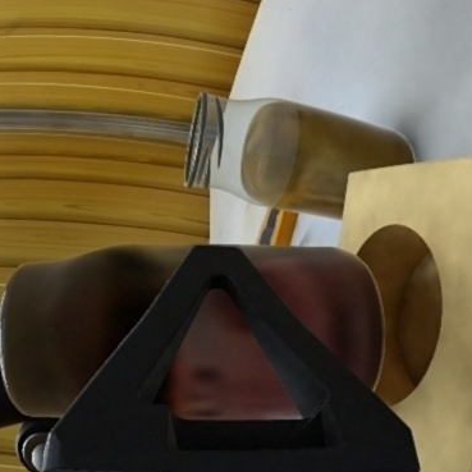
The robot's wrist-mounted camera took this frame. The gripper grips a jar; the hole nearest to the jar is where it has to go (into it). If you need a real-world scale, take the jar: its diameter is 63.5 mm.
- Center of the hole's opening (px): (381, 314)
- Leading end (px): (350, 332)
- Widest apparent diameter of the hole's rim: 183 px
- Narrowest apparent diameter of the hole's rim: 102 px
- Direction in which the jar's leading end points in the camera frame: [0.98, -0.02, 0.19]
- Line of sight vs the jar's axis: 64.0 deg
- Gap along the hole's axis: 0.55 cm
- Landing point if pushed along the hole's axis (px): (362, 333)
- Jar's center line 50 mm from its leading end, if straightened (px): (220, 321)
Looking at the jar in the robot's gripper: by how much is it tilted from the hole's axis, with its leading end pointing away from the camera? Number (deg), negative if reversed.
-3.1
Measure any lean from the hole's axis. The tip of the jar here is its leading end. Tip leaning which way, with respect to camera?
Toward the camera.
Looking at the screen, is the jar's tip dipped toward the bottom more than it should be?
No
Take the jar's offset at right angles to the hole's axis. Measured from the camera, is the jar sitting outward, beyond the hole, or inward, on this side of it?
Outward
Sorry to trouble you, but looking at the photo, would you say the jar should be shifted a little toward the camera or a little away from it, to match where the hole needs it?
toward
